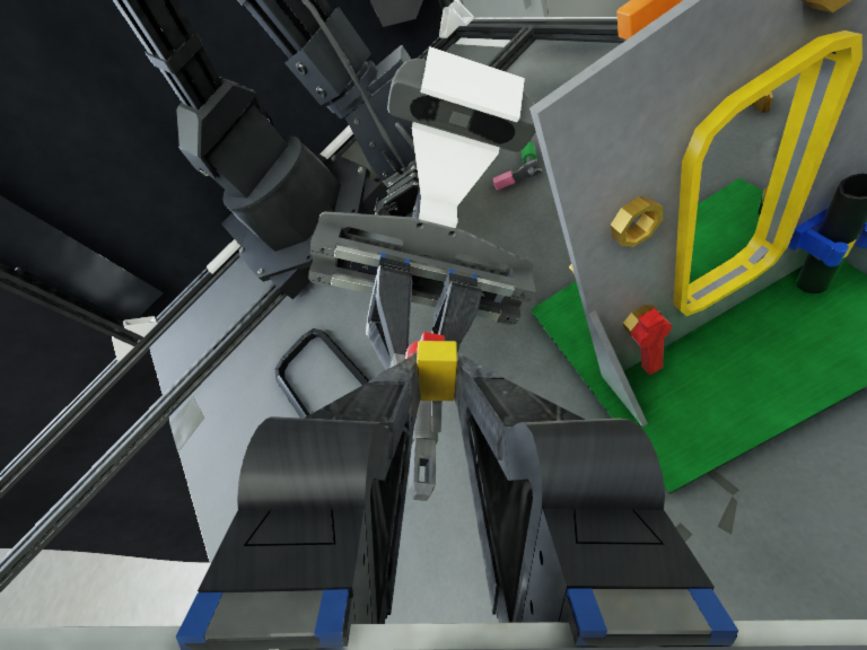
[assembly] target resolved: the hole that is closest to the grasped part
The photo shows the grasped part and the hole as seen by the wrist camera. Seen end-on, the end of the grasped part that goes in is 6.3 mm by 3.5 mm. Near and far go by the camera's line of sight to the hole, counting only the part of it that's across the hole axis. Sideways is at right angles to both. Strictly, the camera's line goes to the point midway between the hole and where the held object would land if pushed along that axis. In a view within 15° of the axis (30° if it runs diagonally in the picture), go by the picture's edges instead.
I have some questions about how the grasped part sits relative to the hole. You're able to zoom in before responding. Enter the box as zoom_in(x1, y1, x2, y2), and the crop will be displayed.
zoom_in(330, 370, 480, 520)
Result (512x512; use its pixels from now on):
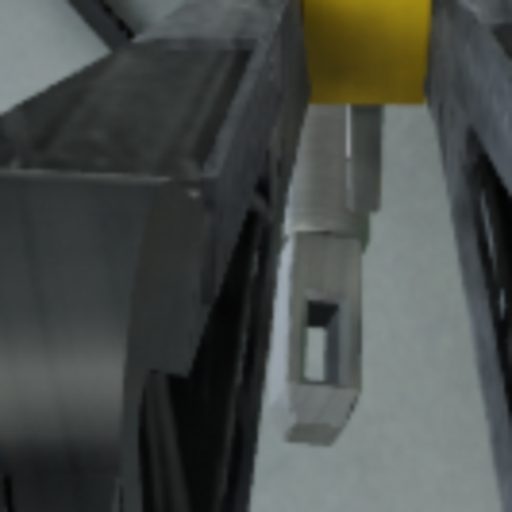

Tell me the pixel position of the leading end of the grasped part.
(364, 199)

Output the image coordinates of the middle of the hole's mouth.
(325, 337)

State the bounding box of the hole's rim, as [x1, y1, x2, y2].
[304, 294, 344, 382]

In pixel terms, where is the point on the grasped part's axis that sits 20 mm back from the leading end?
(365, 103)

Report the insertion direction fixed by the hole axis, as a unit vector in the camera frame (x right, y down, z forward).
[-0.27, 0.66, 0.70]

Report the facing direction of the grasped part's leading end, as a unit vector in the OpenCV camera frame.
[0.00, 0.68, 0.73]

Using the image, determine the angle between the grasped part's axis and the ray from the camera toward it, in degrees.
28.4

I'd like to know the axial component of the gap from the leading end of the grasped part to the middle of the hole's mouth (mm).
16.1

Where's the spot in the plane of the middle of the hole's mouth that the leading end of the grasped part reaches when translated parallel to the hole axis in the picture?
(328, 262)

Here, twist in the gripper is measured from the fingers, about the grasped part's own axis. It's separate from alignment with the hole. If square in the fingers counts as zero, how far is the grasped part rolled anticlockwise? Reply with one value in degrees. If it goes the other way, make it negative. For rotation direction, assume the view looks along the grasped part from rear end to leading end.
-1.0

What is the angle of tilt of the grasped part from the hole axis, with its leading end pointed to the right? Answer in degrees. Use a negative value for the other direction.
13.4

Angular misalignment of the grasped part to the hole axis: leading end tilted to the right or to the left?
right

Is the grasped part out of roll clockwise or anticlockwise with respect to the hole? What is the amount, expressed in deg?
0.4° anticlockwise

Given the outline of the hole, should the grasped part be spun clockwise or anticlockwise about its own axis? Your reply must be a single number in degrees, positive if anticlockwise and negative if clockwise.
-0.4

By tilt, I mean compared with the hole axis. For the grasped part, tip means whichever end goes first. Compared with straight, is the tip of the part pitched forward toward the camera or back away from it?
The tip is pitched back away from the camera.

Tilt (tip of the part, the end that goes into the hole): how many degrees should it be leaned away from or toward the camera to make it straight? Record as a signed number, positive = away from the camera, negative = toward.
-7.9°

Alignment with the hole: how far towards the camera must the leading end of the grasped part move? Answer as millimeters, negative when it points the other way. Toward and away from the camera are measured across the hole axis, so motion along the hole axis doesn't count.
8.5
